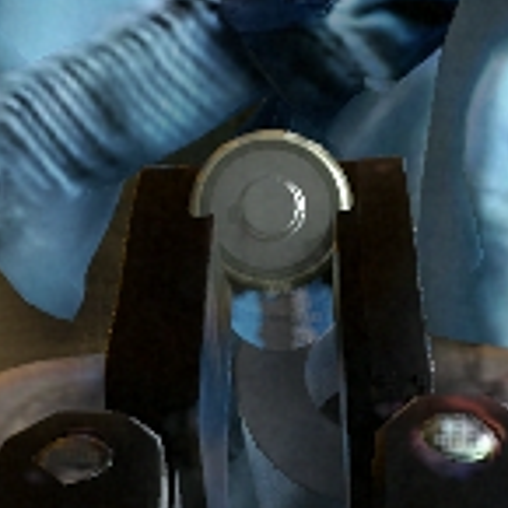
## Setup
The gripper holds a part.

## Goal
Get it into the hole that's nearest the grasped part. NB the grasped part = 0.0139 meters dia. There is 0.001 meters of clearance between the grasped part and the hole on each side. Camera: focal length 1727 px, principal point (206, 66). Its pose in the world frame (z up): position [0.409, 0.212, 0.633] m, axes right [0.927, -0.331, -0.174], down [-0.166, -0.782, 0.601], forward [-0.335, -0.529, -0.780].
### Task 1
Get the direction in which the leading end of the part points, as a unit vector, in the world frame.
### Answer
[-0.31, -0.73, -0.61]
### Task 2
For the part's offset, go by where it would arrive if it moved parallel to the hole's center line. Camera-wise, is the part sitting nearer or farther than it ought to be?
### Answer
nearer
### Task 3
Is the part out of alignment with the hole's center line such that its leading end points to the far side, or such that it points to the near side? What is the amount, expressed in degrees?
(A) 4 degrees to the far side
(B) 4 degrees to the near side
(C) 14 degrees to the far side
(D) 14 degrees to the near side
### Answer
C
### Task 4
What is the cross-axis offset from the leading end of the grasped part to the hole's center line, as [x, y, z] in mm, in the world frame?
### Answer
[9.5, -2.2, -2.5]
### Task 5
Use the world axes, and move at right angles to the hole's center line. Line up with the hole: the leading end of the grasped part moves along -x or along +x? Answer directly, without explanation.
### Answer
+x
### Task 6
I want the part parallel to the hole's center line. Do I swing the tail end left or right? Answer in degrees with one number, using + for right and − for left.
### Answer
-1
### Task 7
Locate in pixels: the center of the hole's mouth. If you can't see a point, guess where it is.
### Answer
(368, 372)
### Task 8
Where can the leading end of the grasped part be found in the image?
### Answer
(280, 288)
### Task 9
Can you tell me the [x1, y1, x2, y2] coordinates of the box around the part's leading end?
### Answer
[217, 226, 342, 351]
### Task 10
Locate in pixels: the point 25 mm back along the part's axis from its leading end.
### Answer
(275, 253)
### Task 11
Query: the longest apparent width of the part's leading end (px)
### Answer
126
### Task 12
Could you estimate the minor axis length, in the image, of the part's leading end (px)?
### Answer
124
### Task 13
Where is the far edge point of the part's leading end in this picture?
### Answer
(278, 226)
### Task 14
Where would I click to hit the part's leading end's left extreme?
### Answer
(217, 290)
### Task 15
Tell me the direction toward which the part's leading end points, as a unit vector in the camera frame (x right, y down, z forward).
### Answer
[0.06, 0.26, 0.96]
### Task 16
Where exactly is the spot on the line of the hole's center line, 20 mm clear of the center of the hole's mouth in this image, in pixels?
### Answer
(369, 317)
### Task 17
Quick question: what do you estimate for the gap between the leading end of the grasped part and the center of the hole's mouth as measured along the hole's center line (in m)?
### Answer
0.0330
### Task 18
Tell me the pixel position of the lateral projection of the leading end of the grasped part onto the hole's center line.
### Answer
(370, 275)
